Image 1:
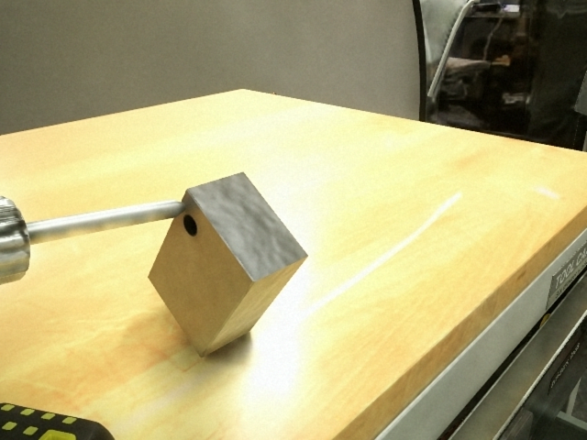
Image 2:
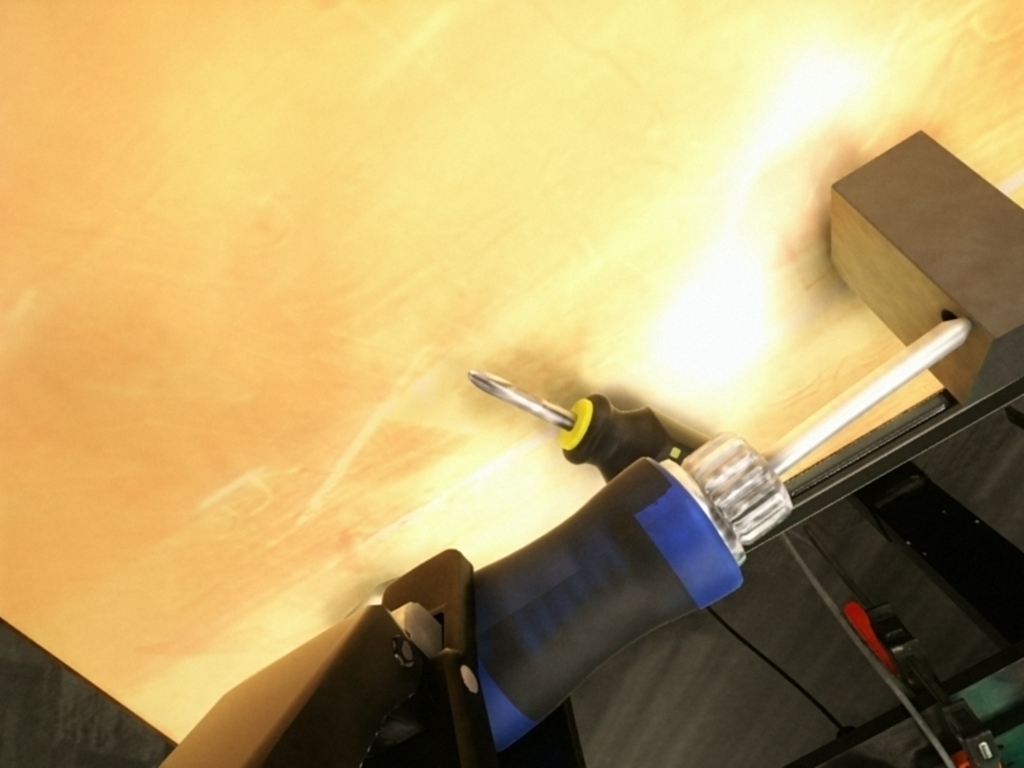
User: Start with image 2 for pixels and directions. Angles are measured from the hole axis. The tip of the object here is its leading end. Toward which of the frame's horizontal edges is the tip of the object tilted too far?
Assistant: Toward the top edge
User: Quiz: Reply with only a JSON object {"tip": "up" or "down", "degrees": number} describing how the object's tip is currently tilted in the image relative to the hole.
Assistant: {"tip": "up", "degrees": 5.5}
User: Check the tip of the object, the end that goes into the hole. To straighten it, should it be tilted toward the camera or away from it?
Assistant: Toward the camera
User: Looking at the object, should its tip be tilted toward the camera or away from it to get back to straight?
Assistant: toward
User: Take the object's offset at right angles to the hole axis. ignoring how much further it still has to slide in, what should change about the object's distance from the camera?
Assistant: make it farther
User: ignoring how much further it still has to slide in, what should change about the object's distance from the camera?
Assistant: make it farther
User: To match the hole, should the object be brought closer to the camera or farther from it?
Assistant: Farther
